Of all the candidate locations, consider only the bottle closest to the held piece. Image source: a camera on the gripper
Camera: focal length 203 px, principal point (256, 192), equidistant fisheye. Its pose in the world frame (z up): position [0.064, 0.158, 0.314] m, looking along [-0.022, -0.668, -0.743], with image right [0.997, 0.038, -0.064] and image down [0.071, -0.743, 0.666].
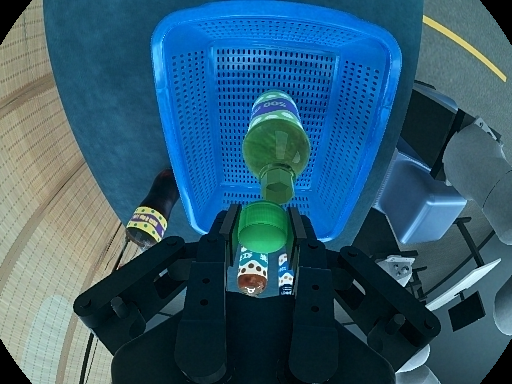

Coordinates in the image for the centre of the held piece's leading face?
(263, 217)
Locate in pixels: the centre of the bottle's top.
(277, 193)
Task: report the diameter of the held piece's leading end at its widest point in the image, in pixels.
47
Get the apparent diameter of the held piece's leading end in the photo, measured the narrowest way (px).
33
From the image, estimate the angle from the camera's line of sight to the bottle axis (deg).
42
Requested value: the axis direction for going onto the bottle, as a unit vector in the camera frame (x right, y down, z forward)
[0.06, -0.67, 0.74]
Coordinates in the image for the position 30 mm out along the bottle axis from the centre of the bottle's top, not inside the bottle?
(278, 226)
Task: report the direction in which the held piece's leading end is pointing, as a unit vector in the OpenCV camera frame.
[0.07, -0.62, 0.78]
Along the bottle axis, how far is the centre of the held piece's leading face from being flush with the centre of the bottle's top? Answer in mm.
24 mm
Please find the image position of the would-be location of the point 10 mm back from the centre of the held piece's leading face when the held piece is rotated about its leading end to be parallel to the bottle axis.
(263, 230)
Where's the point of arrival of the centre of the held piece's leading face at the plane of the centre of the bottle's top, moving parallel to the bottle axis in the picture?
(264, 192)
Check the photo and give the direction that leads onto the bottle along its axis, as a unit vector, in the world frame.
[0.00, 0.00, -1.00]
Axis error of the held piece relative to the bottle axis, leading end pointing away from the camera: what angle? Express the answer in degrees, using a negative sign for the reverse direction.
4
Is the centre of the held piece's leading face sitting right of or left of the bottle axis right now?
Left
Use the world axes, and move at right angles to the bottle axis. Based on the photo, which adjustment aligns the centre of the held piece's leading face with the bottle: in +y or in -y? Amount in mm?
0 mm
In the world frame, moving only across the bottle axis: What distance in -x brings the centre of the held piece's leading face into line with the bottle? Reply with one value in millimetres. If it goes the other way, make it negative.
-9
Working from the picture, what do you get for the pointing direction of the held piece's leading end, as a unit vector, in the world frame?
[0.01, -0.06, -1.00]
